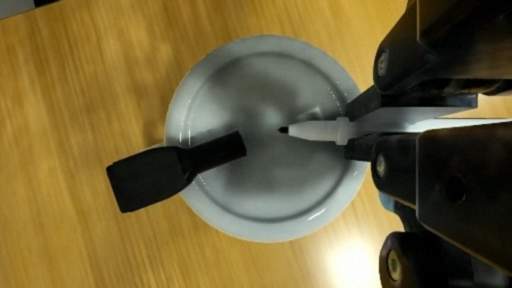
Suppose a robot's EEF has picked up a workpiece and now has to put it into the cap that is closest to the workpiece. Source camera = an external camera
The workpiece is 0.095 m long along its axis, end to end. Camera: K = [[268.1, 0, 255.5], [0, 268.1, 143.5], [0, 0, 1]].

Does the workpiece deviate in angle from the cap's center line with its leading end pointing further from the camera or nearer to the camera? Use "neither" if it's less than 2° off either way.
further

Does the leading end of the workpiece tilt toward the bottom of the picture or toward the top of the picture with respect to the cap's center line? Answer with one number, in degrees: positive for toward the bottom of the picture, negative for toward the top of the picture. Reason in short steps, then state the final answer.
Leading end at (277, 129)
30 mm back along its center line: (362, 131)
If it were straight, that would be at (354, 101)
The difference has a component of 30.7 px toward the bottom of the picture
At about 2.79 px/mm, that's 30.7 / 2.79 = 11.0 mm
Its back end leans asin(11.0 / 30) = 22° that way, so its leading end points toward the top of the picture
So: -22

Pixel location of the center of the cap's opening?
(243, 142)

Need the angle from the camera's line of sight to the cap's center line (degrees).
88°

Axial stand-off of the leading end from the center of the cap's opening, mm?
13.1 mm

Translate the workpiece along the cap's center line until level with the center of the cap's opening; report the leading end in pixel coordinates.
(243, 142)
